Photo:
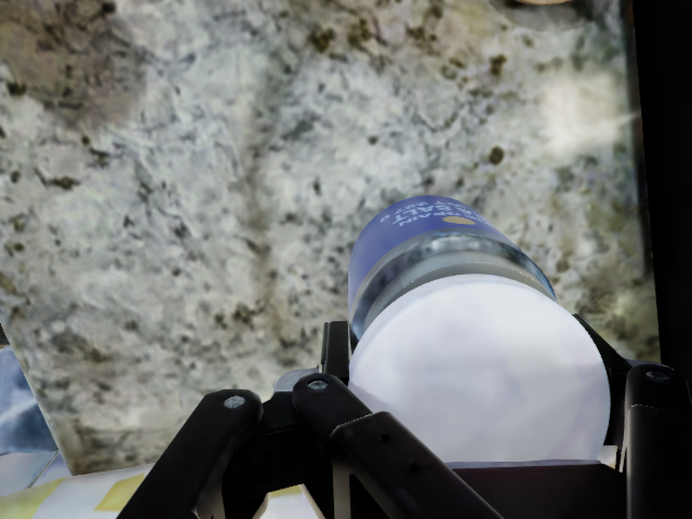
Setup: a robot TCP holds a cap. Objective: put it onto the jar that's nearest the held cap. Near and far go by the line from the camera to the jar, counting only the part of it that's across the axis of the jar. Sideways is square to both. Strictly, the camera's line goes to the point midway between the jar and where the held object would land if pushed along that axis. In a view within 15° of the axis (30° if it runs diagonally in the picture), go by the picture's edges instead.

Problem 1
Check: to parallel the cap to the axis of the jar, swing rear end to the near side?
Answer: no
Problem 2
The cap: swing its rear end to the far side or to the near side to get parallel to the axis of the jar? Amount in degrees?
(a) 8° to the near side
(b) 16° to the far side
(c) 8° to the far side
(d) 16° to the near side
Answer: c
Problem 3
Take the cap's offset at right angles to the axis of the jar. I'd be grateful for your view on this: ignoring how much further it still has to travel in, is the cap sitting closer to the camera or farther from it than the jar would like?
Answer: farther
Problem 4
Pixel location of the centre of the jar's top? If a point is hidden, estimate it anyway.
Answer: (466, 361)
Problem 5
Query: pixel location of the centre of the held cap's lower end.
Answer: (468, 396)
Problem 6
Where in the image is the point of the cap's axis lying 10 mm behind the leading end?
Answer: (477, 412)
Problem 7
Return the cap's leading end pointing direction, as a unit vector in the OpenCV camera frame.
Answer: [0.00, -0.14, 0.99]
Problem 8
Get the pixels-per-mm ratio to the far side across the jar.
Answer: 3.2
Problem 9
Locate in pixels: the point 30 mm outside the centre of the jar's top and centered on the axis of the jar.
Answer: (498, 425)
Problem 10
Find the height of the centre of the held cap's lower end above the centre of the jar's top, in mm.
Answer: 8.2 mm
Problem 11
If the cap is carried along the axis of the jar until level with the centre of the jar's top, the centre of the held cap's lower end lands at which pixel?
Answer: (461, 380)
